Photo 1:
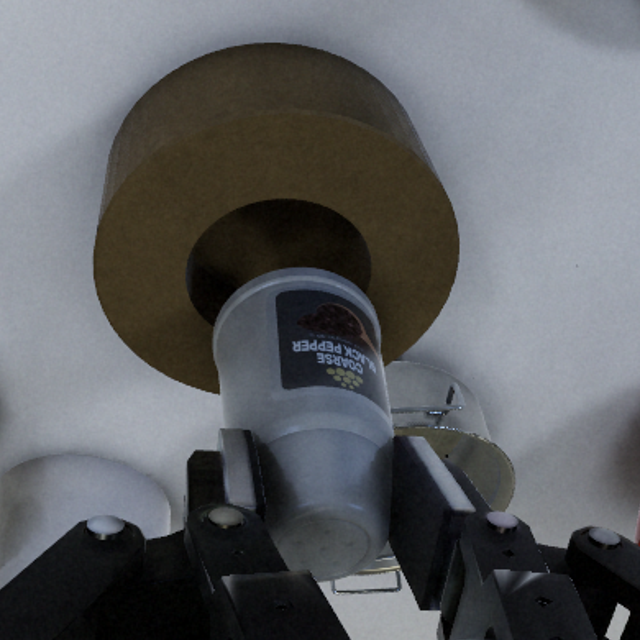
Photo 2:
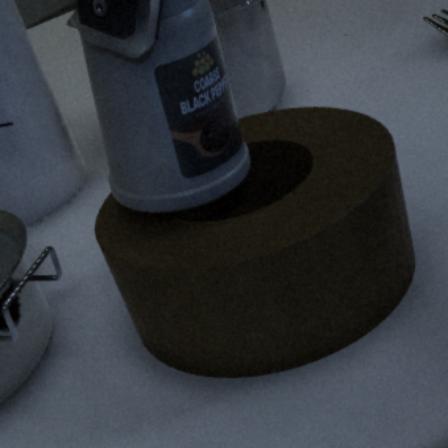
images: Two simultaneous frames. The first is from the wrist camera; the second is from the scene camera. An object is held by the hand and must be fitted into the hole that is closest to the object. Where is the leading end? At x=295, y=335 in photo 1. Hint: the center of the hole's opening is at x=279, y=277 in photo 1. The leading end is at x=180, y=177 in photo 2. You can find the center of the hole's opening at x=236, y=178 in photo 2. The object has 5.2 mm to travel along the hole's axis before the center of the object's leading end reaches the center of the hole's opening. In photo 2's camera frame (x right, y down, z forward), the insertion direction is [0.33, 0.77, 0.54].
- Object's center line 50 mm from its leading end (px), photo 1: x=313, y=471
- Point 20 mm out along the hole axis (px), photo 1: x=286, y=329
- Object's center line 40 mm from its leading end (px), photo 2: x=154, y=55
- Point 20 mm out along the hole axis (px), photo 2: x=218, y=121
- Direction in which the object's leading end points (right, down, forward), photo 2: [0.21, 0.78, 0.59]
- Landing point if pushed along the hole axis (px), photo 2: x=185, y=191
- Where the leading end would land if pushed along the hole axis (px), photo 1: x=294, y=323
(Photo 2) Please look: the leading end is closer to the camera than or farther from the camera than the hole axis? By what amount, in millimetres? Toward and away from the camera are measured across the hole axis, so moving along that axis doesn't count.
Farther, 3.6 mm
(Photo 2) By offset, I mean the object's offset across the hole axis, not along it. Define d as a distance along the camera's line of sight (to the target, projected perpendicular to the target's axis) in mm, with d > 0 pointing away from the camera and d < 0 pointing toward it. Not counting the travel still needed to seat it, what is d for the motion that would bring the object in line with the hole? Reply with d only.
-3.6
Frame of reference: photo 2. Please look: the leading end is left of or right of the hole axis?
Left
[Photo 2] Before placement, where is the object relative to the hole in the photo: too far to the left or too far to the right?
It's too far to the left.
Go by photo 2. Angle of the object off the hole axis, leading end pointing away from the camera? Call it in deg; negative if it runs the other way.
2
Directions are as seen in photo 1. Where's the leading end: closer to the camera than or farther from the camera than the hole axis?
Farther
